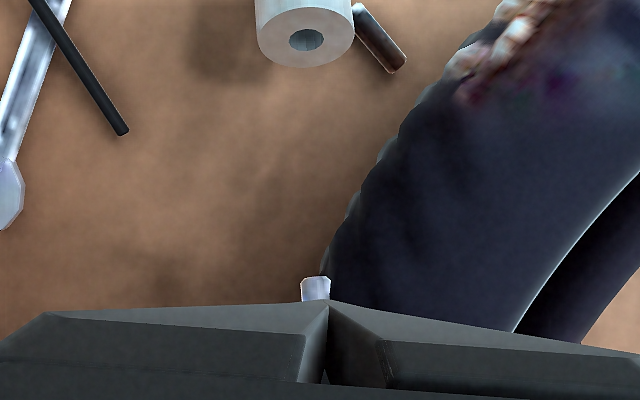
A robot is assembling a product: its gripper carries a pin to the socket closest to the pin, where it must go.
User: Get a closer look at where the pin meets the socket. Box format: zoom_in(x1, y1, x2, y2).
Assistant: zoom_in(90, 20, 460, 390)
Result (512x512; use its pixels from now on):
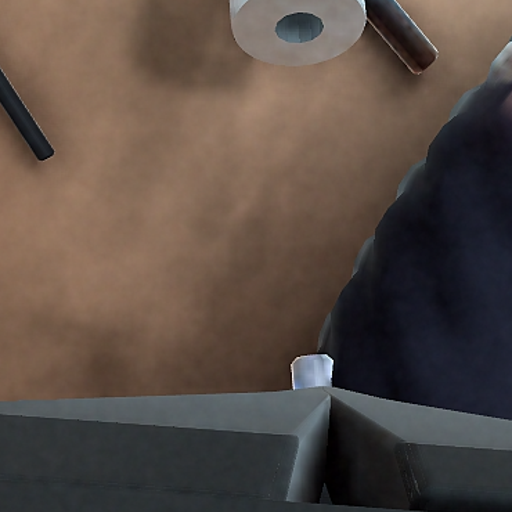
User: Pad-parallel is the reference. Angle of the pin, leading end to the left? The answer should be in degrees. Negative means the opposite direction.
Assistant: +10
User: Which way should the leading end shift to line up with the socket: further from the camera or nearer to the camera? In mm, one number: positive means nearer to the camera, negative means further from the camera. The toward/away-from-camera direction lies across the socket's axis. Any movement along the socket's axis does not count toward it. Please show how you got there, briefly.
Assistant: Leading end at (311, 356), socket at (299, 28)
Gap along the axis ≈ 61.8 mm
Pushed straight in, it lands at (284, 55)
Its miss has a component of 26.0 px further from the camera
Scale that way ≈ 3.02 px/mm
Offset = 26.0 / 3.02 = 8.6 mm
So: +8.6
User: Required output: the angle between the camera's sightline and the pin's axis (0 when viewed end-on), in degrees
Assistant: 84°
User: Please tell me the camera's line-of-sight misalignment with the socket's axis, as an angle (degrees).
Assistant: 54°
